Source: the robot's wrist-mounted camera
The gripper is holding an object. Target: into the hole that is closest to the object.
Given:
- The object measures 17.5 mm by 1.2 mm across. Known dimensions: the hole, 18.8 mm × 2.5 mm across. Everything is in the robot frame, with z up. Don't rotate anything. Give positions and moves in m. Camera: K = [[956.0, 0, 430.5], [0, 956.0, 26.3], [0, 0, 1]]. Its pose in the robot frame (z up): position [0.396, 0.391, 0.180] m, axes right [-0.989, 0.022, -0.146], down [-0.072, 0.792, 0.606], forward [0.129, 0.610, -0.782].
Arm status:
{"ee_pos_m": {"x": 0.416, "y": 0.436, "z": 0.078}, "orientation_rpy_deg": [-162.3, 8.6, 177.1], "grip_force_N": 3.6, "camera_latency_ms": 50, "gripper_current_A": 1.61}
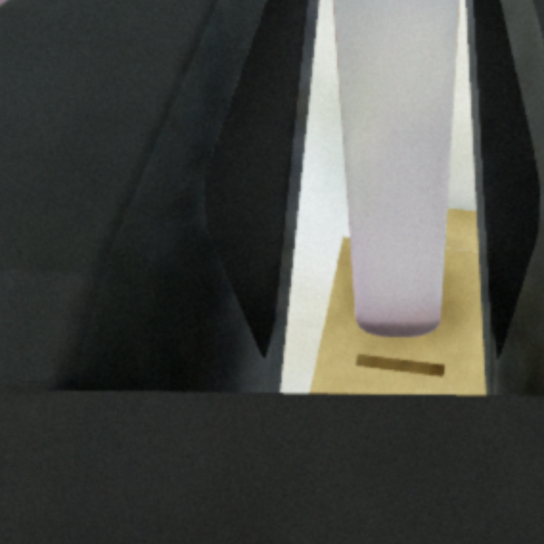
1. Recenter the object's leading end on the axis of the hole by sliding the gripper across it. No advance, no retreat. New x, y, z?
{"x": 0.415, "y": 0.438, "z": 0.083}
